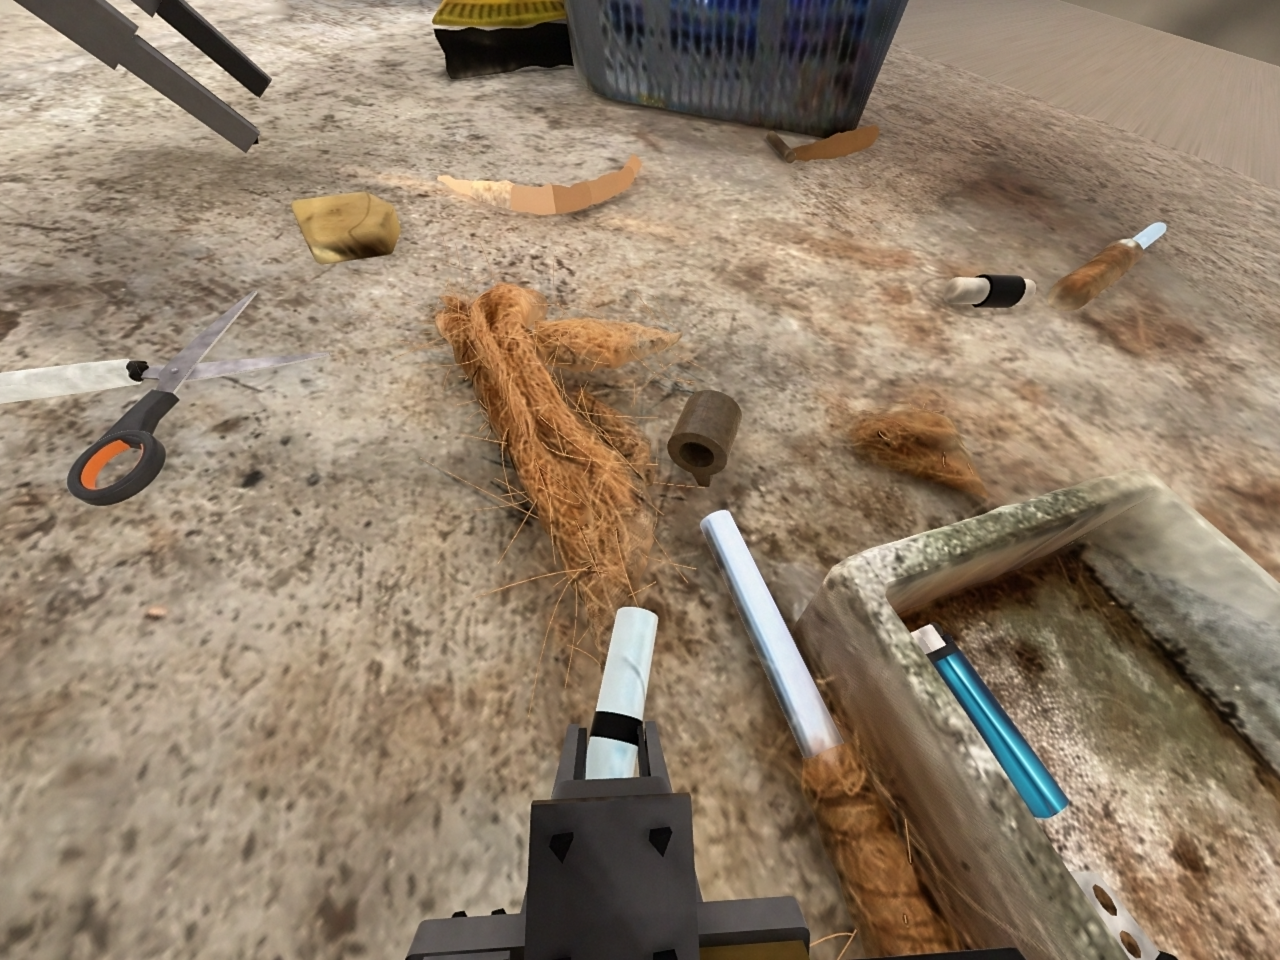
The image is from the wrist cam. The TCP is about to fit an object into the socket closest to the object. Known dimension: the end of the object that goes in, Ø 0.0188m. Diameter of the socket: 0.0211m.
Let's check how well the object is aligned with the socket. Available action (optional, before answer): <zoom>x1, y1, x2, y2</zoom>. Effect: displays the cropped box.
<zoom>420, 380, 920, 880</zoom>
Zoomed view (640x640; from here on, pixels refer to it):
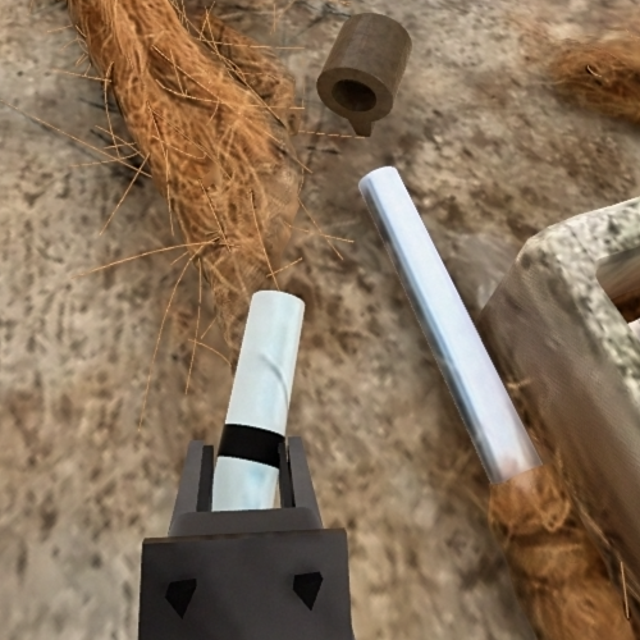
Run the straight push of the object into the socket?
No. Tilt the object's back end 11 degrees left, pivoting on its leading end. Move the object 2.0 mm left. Then push it straight in.
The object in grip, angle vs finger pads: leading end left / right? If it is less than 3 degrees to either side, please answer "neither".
Right
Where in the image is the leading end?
(278, 300)
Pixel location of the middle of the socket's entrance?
(353, 96)
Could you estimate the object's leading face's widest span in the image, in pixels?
53
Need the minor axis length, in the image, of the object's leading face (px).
18
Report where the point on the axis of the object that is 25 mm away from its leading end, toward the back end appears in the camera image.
(265, 374)
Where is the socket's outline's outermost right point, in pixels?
(375, 104)
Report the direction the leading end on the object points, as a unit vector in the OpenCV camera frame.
[0.18, -0.79, 0.58]
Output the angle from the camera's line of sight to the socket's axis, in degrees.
50
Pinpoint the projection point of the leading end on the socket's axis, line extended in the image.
(273, 298)
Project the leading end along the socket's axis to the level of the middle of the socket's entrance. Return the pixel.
(357, 97)
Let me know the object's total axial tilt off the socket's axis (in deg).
11
